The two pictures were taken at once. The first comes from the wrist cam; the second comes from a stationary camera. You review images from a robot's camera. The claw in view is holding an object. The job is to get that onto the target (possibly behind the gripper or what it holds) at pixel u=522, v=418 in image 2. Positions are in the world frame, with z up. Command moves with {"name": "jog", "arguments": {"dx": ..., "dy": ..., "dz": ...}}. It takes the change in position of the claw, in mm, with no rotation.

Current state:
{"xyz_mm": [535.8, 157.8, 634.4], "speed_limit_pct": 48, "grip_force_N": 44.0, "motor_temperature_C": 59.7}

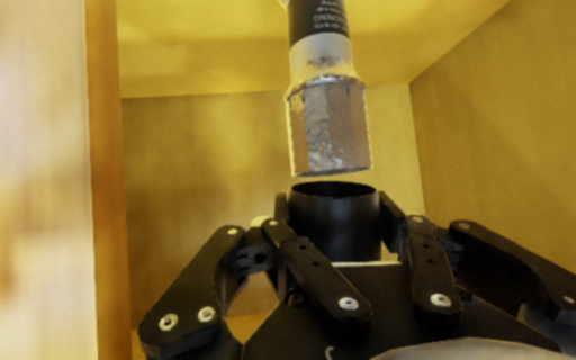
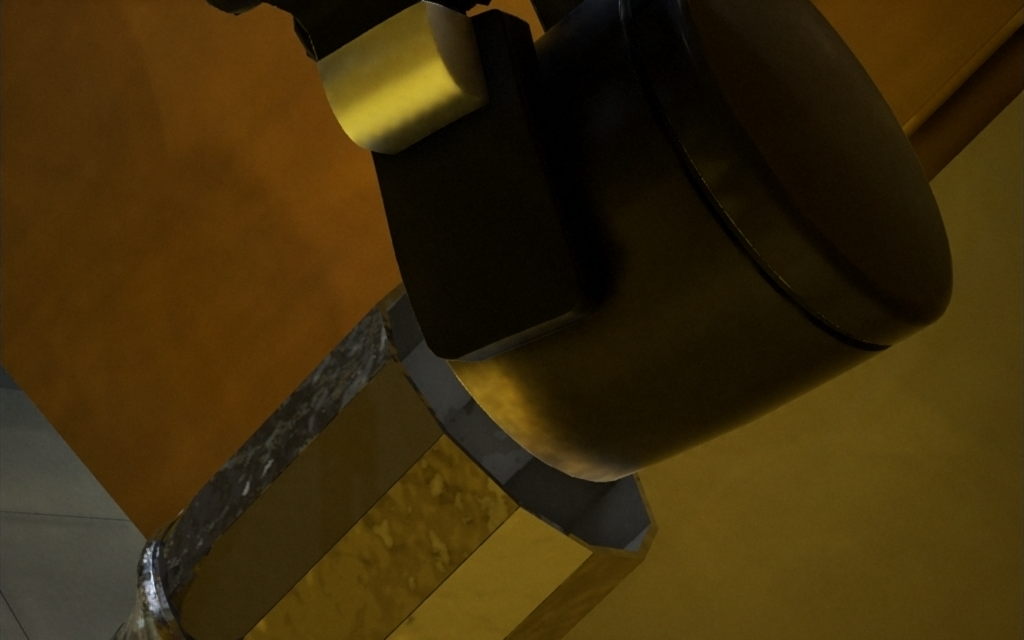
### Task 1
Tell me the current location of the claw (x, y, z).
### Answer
[535.8, 157.8, 634.4]
